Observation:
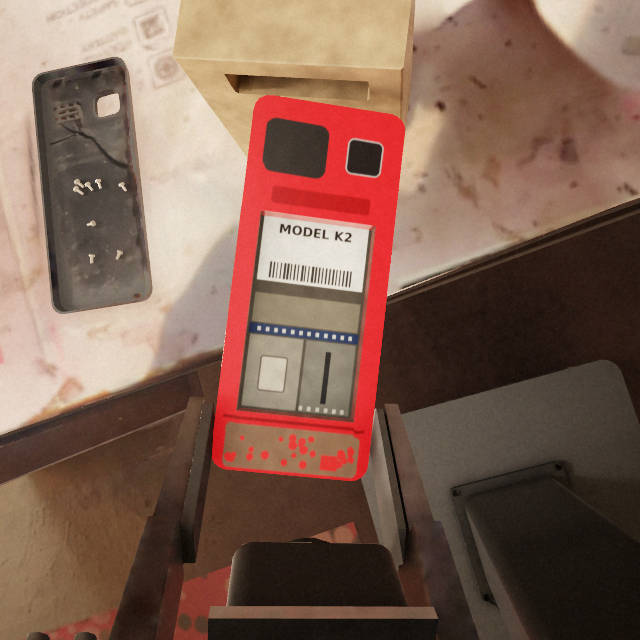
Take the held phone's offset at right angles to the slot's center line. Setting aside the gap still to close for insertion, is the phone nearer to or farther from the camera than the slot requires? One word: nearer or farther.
nearer
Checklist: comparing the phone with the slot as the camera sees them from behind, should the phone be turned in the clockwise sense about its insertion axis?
No
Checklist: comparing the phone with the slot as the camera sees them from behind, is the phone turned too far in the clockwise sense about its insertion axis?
Yes
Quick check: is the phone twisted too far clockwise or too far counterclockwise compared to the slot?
clockwise
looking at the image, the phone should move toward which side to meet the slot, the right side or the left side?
the left side
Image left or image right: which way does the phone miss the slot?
Image right
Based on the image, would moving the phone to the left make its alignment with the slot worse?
No
